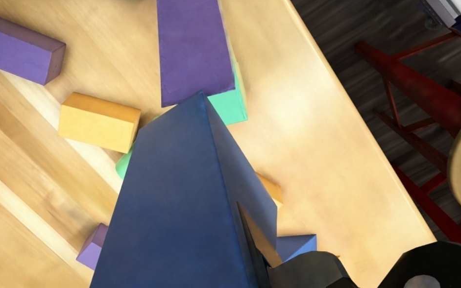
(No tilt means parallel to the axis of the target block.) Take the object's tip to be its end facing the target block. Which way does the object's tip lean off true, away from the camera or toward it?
Away
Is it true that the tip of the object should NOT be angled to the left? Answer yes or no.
yes
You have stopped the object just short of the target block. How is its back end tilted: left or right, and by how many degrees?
Right, 5.2°
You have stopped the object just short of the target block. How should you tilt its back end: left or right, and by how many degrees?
Left, 5.2°
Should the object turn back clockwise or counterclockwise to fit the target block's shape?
clockwise
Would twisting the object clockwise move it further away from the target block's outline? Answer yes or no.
No
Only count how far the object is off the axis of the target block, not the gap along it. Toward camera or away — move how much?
5 mm away from the camera.
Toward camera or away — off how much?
5 mm toward the camera.
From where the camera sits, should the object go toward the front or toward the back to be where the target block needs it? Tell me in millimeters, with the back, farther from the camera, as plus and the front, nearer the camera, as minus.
+5 mm
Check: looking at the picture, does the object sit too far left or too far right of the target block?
Too far right
